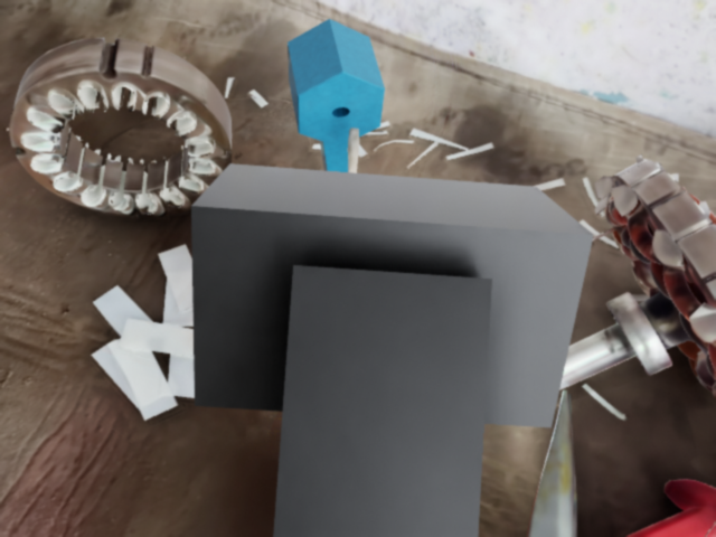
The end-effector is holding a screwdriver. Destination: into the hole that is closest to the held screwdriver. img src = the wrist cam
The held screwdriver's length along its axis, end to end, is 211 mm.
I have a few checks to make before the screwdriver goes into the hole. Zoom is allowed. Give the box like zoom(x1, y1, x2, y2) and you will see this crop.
zoom(290, 50, 410, 170)
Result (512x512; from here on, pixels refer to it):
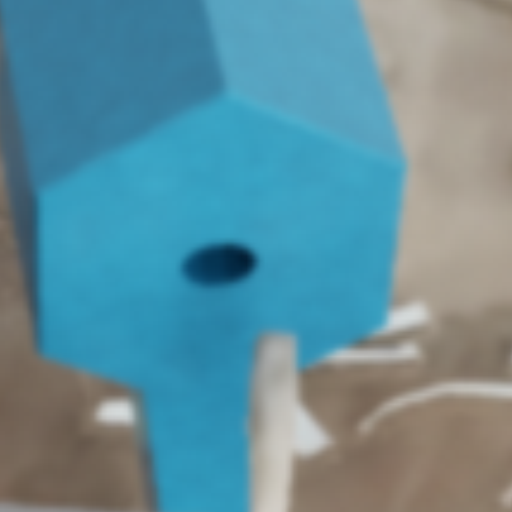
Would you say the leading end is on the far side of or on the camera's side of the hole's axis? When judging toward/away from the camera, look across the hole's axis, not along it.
far side
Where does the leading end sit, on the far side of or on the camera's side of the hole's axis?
far side
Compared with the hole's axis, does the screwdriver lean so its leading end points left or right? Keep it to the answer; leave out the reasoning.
right
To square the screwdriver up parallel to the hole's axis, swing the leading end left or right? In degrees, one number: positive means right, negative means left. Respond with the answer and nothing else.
-12
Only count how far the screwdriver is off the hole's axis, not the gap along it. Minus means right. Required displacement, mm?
3.8 mm
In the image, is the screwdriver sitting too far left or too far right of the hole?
Right
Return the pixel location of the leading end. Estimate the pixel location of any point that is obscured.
(275, 334)
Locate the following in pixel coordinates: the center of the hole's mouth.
(218, 265)
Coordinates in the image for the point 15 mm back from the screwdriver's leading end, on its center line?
(271, 450)
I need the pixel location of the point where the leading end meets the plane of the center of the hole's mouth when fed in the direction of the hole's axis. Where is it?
(258, 265)
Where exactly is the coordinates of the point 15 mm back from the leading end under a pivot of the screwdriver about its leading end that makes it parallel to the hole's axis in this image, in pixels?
(303, 445)
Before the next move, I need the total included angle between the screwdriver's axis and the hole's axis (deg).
12°
